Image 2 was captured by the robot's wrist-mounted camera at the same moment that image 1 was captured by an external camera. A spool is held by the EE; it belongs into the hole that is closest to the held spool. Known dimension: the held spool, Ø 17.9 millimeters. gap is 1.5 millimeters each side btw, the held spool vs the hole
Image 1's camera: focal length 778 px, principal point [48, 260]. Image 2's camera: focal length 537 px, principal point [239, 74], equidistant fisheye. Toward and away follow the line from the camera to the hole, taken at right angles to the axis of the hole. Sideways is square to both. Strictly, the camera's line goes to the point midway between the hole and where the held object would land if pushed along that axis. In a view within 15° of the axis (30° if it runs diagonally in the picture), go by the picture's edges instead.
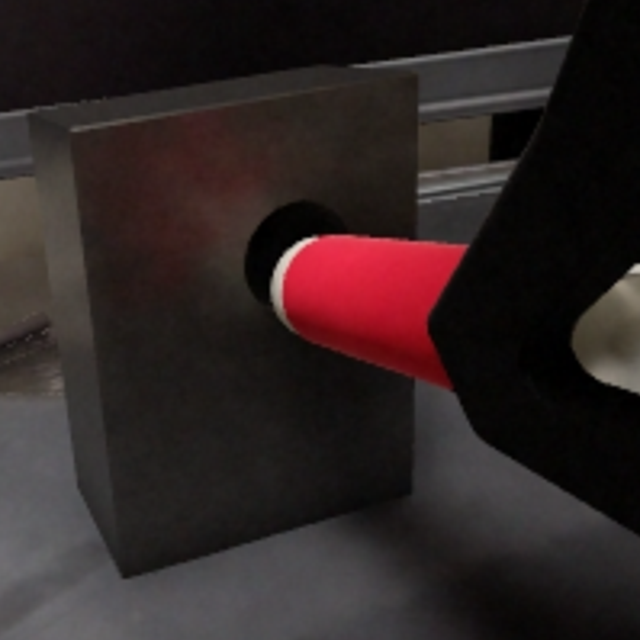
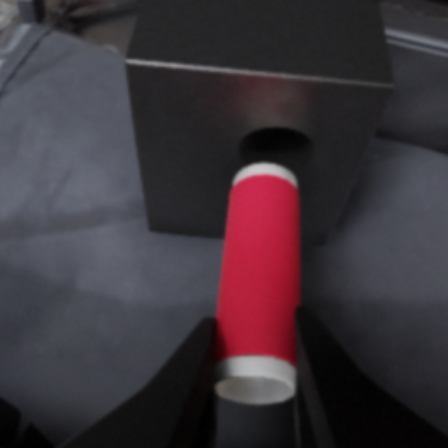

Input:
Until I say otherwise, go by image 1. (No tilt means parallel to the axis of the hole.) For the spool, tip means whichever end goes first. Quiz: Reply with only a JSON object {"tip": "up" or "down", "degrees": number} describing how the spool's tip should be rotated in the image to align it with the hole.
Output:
{"tip": "up", "degrees": 9}
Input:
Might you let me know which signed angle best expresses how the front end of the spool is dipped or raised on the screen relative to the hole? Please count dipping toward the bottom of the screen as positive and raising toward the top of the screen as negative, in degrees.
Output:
+9°
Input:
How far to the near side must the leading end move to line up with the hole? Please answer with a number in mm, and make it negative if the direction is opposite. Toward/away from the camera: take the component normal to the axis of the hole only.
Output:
-1.0
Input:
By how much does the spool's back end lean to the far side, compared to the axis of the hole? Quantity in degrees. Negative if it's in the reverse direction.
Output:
-7
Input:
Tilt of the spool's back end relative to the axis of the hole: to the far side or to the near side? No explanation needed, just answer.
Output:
near side
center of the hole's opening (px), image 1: [298, 258]
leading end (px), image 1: [316, 287]
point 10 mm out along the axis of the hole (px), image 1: [330, 273]
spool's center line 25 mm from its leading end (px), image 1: [414, 307]
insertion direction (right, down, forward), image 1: [-0.24, -0.26, 0.94]
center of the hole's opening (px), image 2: [276, 150]
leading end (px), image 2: [265, 184]
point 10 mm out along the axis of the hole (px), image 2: [275, 181]
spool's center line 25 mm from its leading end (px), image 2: [261, 261]
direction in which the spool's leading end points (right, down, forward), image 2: [0.07, -0.57, 0.82]
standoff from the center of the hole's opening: 10.0 mm
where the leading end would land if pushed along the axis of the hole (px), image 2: [266, 154]
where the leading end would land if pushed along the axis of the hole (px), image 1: [285, 270]
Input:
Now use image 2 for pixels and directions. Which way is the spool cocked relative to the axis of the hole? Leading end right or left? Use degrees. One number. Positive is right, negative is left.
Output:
0
